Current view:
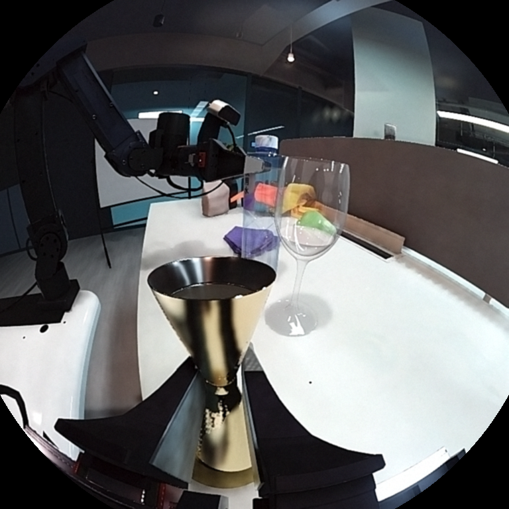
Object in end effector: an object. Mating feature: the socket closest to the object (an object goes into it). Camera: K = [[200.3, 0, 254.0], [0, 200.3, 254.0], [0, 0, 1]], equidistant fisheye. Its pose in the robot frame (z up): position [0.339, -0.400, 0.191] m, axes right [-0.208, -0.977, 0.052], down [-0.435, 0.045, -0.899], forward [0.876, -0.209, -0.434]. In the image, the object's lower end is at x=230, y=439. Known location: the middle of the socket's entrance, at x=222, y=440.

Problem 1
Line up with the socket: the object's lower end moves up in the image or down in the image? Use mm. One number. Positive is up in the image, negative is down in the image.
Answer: +1.2
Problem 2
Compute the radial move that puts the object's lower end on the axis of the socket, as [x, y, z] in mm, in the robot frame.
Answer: [2.5, 5.9, 0.0]
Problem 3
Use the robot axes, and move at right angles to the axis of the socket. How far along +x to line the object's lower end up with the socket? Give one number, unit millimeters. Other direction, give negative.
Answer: +2.5
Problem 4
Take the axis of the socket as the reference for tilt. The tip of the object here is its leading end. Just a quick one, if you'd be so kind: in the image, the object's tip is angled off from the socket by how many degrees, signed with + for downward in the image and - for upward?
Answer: +12°
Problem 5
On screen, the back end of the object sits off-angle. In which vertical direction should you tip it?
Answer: Down
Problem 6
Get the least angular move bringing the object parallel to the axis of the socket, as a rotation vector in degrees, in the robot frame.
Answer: [-1, -13, 0]
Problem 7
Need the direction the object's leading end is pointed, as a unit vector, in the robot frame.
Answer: [-0.22, 0.01, -0.98]
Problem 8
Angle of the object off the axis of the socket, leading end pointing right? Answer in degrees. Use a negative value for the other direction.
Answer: +2
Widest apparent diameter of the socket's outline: 71 px
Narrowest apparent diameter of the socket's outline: 60 px
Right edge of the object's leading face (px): x=268, y=439
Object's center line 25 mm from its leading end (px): x=227, y=424
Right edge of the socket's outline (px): x=258, y=442
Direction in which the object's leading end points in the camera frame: [-0.02, 0.97, 0.23]
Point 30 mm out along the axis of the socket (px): x=219, y=432
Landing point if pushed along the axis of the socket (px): x=231, y=442
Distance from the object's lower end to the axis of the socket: 6.4 mm
